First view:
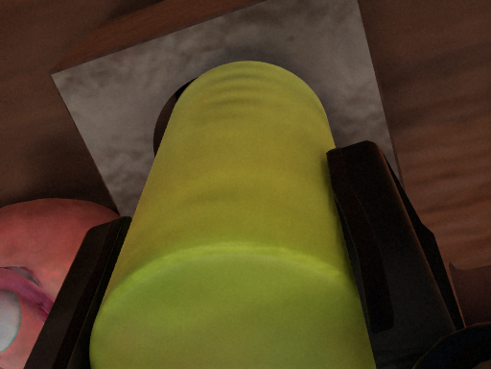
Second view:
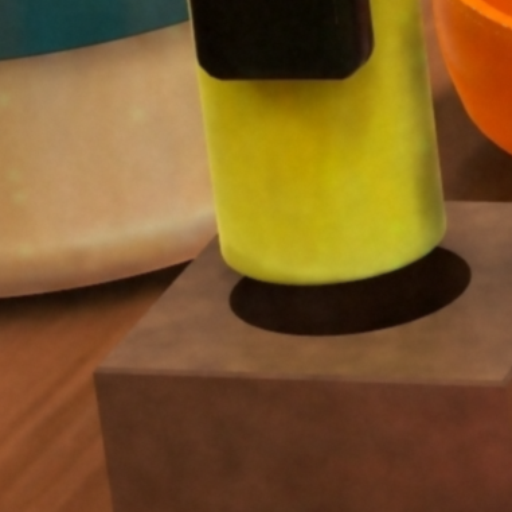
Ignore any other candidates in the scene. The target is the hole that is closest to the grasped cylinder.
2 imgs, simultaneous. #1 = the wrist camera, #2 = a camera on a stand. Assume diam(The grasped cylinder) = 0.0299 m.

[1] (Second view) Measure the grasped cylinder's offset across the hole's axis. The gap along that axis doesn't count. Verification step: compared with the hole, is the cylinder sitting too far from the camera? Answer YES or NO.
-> YES
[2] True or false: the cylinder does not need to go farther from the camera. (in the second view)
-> True
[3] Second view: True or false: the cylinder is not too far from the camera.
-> False
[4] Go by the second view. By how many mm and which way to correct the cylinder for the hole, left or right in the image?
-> 1.3 mm right
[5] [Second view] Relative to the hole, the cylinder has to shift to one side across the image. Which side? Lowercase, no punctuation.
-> right
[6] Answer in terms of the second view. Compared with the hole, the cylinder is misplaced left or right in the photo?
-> Left
